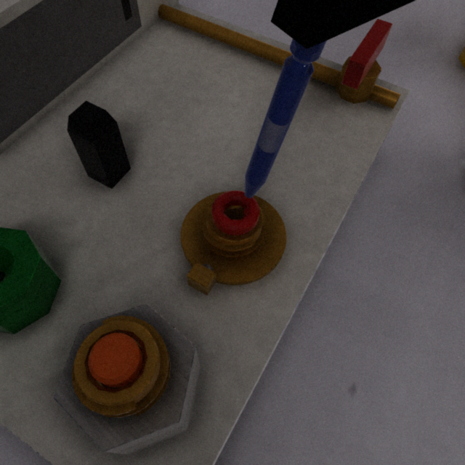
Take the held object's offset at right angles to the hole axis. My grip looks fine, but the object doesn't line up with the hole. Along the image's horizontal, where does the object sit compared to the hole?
To the right of it.
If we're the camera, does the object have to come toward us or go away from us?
toward us
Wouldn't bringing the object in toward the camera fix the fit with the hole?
Yes
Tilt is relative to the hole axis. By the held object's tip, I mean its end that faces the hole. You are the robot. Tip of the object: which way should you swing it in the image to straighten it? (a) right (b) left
a
